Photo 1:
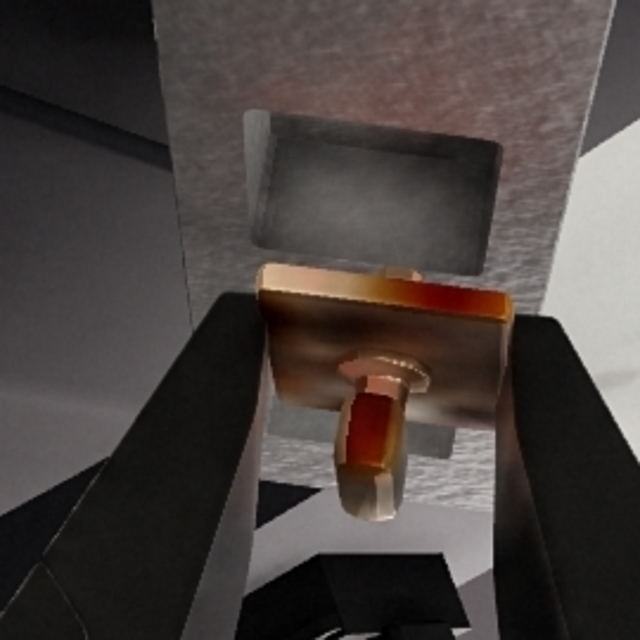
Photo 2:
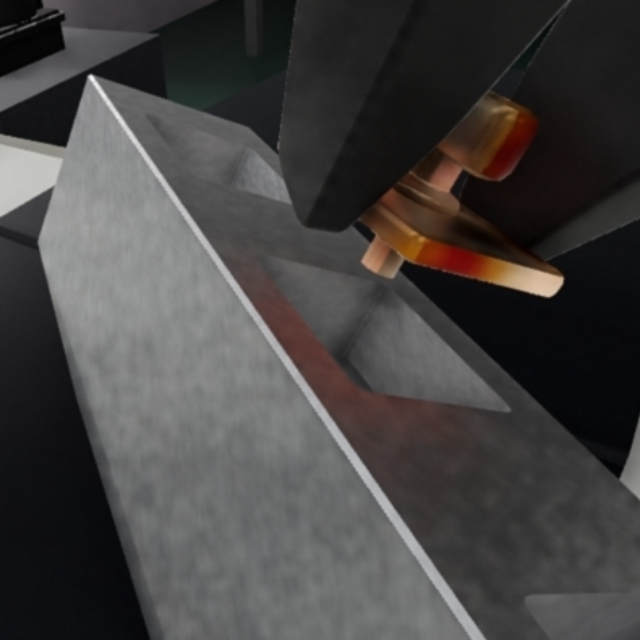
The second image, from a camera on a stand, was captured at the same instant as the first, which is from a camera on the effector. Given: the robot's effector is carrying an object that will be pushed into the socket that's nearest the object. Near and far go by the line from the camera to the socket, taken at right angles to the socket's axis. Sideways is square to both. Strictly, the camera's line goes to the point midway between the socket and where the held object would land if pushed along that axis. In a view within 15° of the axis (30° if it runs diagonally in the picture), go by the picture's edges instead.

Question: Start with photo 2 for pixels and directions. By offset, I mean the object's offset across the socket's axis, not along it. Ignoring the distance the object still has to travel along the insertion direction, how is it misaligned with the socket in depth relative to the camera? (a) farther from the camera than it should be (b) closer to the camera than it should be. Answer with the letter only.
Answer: b
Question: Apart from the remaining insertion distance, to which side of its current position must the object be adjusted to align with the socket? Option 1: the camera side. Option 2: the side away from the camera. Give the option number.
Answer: 2
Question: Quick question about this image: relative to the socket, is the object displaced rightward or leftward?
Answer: It's displaced leftward.
